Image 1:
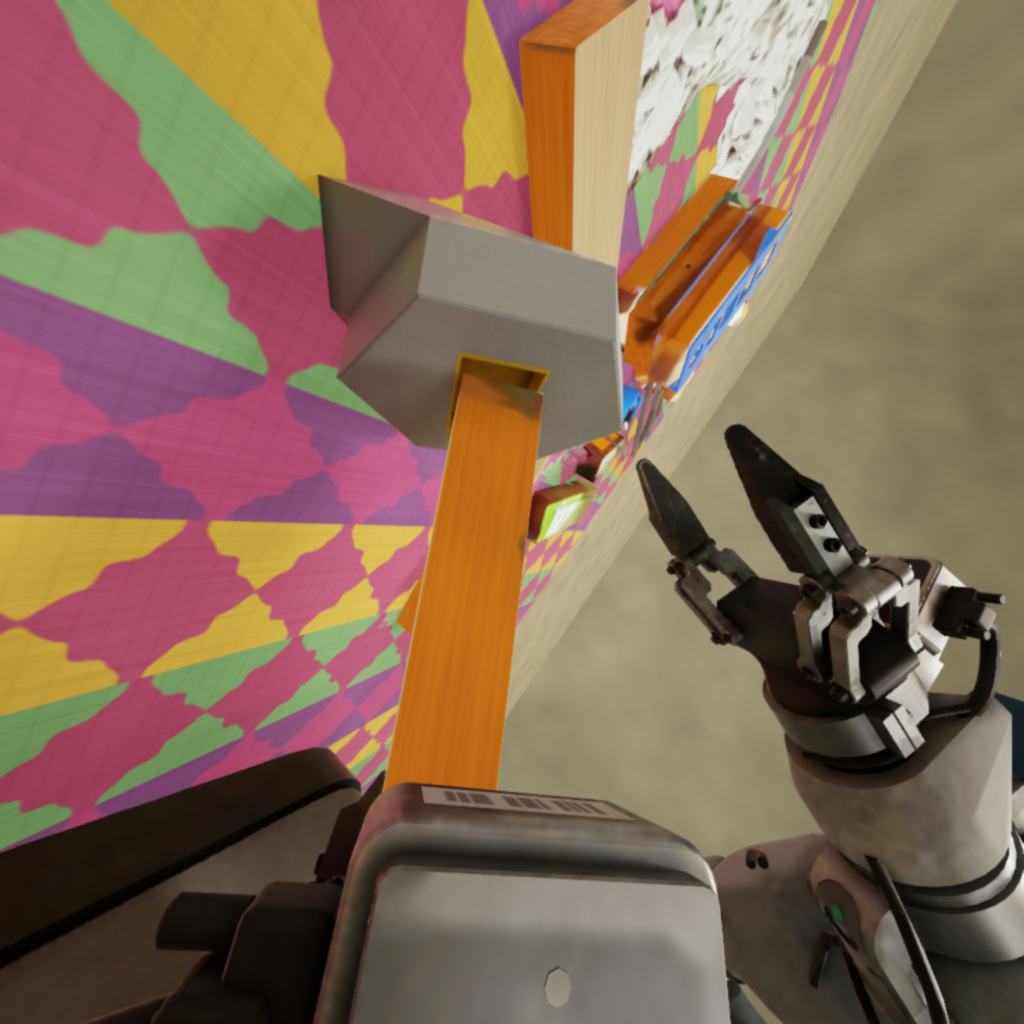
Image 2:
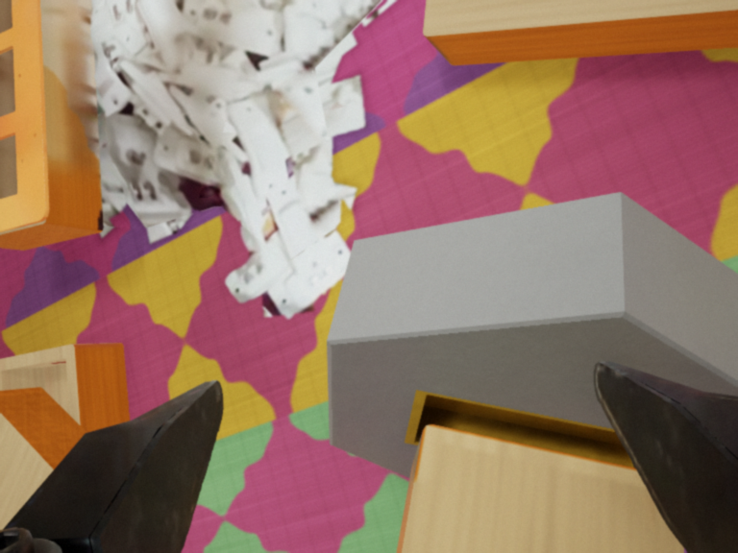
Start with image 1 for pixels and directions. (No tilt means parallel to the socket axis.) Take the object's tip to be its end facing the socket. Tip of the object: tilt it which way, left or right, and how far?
3.5° to the left
